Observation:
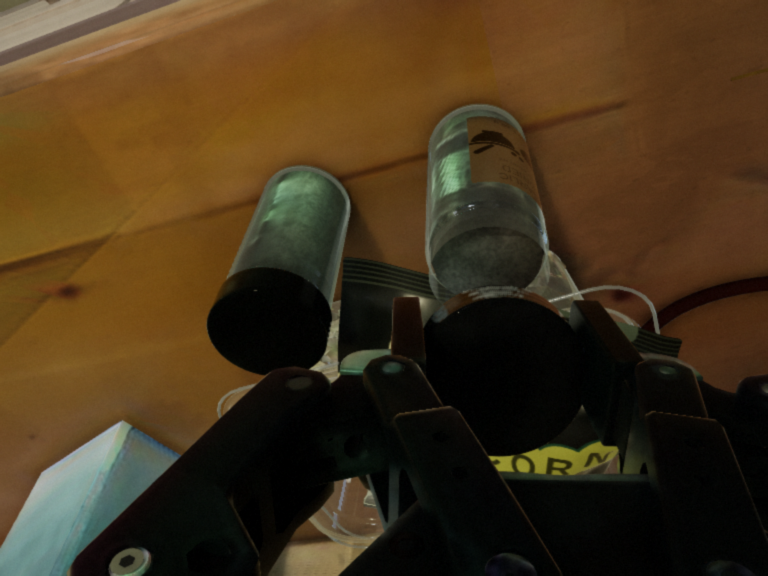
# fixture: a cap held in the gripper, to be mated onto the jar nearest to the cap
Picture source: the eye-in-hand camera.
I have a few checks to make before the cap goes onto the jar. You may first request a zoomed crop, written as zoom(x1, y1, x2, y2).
zoom(370, 140, 720, 490)
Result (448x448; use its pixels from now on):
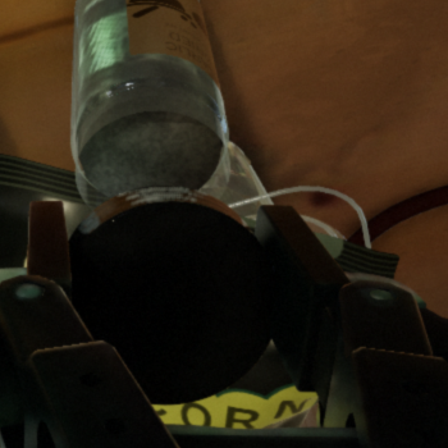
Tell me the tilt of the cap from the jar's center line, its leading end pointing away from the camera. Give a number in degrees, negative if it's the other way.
24
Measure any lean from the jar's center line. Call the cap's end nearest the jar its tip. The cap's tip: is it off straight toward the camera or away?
Away, by 24°.
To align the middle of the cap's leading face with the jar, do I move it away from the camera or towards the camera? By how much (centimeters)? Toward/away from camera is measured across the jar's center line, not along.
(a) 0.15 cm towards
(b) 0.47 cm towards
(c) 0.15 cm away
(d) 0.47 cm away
c
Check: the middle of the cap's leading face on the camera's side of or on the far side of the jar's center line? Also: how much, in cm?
Camera's side, 0.15 cm
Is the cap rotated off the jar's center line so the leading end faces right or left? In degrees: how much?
Left, 5°
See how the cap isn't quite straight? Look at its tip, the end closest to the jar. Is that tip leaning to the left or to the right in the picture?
Left
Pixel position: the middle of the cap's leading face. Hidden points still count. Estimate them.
x=160, y=283
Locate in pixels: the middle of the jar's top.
x=149, y=154
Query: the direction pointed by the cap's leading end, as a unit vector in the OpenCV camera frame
[0.05, -0.27, 0.96]
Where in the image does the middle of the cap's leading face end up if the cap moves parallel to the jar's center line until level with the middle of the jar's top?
x=147, y=150
